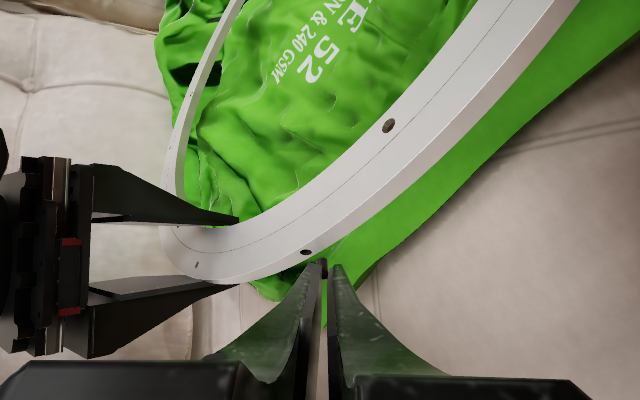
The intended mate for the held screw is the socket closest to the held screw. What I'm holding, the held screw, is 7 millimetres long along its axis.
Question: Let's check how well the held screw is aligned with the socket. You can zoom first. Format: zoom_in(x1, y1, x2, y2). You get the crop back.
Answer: zoom_in(280, 230, 380, 330)
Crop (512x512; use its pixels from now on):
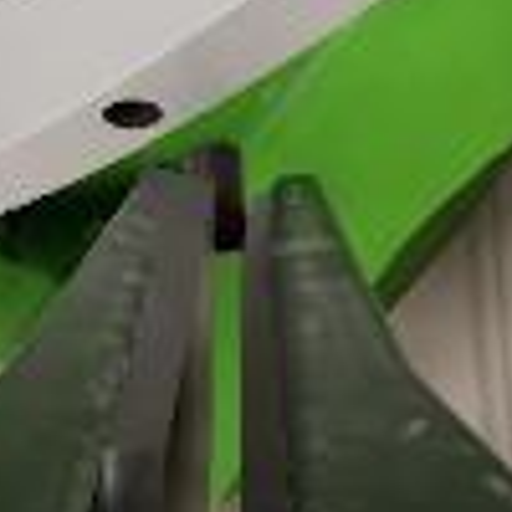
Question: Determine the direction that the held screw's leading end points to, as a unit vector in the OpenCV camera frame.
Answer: [-0.02, -0.75, 0.67]
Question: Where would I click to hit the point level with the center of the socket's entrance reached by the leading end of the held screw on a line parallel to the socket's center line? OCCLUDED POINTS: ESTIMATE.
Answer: x=214, y=135
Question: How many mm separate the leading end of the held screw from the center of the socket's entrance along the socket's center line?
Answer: 2 mm
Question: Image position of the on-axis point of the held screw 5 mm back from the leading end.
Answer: x=216, y=215
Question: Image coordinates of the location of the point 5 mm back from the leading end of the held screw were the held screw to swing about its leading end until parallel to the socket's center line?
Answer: x=215, y=219
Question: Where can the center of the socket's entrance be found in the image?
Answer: x=132, y=114
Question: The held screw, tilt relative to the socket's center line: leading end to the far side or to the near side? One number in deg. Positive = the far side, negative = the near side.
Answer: 5.6
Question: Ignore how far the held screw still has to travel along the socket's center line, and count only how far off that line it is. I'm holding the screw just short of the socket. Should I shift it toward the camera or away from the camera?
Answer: I should shift it toward the camera.
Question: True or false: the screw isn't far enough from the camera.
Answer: False
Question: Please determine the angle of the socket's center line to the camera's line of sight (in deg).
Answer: 61.0°
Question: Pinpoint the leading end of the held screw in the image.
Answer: x=215, y=157
